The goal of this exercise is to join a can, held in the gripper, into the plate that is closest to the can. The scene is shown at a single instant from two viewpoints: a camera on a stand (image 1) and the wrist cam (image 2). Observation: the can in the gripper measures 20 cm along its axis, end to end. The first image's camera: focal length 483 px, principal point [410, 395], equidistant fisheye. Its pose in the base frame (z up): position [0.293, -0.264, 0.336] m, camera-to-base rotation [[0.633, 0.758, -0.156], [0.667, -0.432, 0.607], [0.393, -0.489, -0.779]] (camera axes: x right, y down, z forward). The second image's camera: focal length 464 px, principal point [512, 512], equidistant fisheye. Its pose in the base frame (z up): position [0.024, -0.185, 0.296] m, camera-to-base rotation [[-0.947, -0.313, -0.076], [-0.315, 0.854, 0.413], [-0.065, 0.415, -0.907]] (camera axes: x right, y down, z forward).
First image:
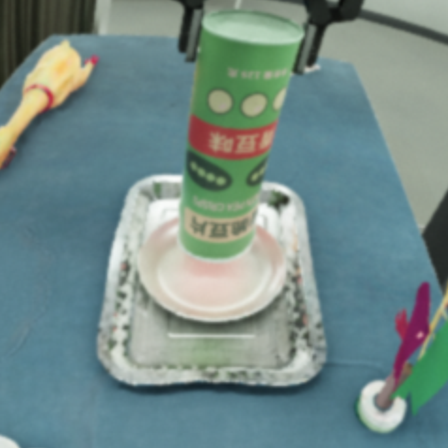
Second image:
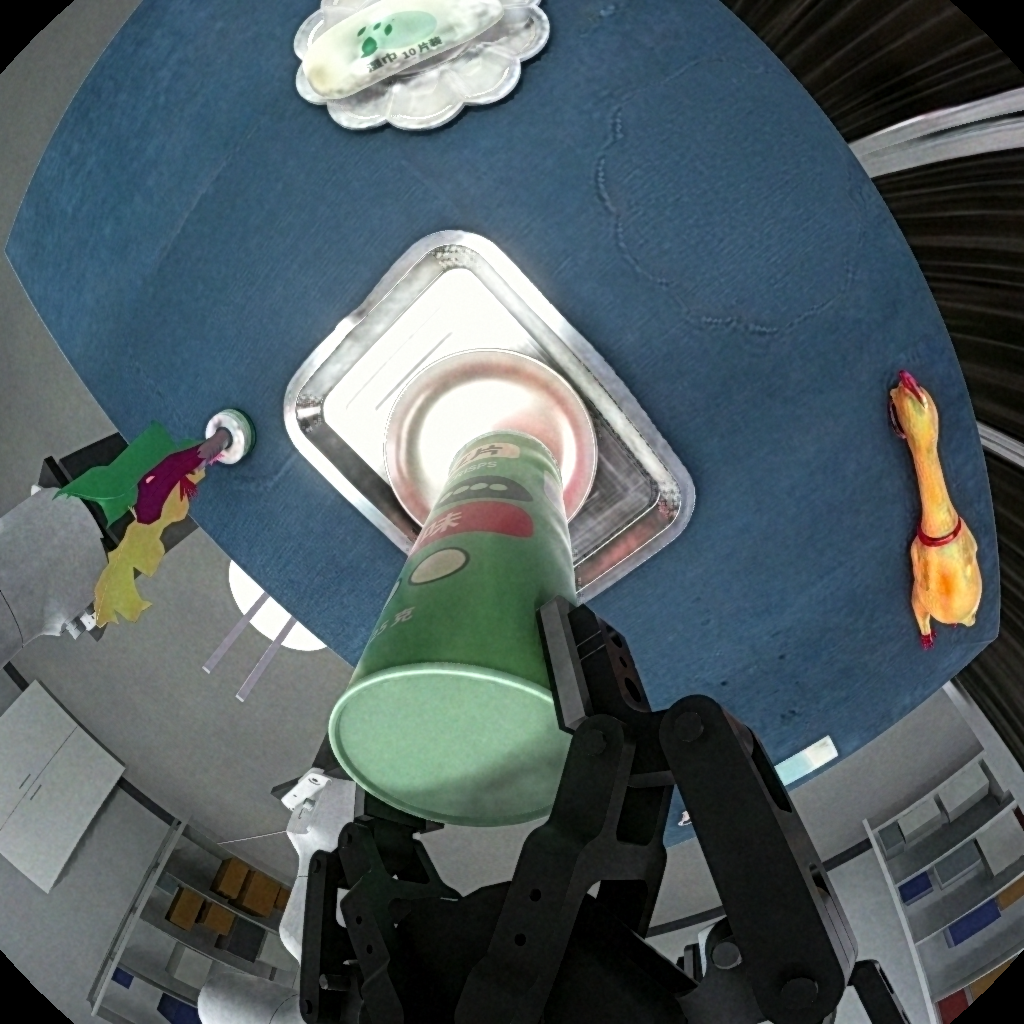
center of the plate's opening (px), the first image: [213, 259]
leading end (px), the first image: [215, 236]
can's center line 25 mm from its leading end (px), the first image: [217, 215]
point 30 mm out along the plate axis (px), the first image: [216, 235]
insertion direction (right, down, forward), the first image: [-0.39, 0.49, 0.78]
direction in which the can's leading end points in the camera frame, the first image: [-0.37, 0.49, 0.79]
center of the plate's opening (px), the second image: [487, 458]
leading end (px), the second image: [505, 485]
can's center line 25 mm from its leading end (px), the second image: [502, 500]
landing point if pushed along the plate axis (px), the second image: [506, 478]
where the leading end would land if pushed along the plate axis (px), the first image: [213, 245]

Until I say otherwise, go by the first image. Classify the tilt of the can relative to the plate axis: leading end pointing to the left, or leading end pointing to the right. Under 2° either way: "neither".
neither

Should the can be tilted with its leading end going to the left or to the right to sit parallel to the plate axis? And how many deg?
1° left

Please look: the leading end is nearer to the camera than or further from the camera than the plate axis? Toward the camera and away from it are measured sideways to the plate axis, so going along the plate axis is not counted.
further

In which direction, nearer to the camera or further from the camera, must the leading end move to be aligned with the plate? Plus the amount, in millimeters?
18.2 mm nearer
